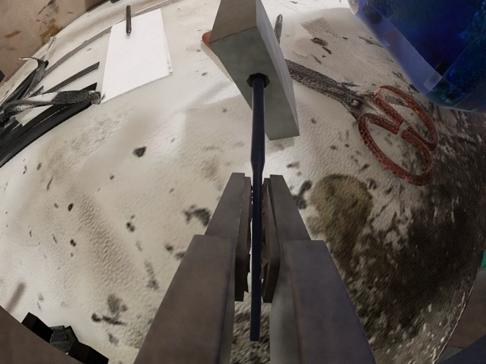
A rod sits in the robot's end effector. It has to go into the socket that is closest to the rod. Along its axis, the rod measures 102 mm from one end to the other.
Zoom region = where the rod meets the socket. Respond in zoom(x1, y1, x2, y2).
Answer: zoom(210, 50, 310, 150)
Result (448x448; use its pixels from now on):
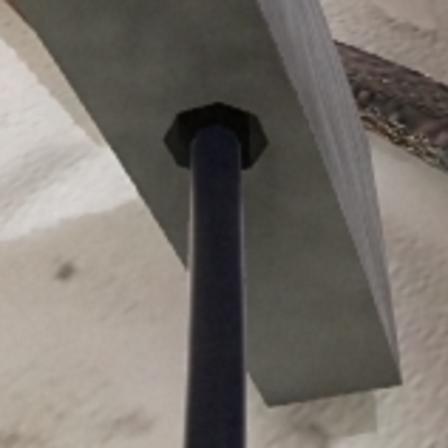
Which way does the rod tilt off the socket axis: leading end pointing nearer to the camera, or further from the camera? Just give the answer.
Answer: further
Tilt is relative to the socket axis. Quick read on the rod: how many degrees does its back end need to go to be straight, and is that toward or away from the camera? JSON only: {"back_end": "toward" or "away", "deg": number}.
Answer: {"back_end": "away", "deg": 7}
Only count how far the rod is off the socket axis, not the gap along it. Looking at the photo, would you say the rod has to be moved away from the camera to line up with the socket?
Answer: Yes
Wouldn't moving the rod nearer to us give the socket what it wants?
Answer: No
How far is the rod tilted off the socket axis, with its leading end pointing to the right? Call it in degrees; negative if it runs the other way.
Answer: 0
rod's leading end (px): [215, 144]
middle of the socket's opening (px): [216, 140]
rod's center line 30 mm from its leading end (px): [217, 345]
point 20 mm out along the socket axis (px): [218, 277]
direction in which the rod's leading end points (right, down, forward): [0.04, -0.88, 0.48]
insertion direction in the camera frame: [0.03, -0.93, 0.36]
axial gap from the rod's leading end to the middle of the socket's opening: 2.4 mm
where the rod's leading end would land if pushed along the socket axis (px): [215, 129]
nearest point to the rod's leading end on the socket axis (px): [216, 155]
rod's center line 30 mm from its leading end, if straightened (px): [218, 372]
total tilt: 7°
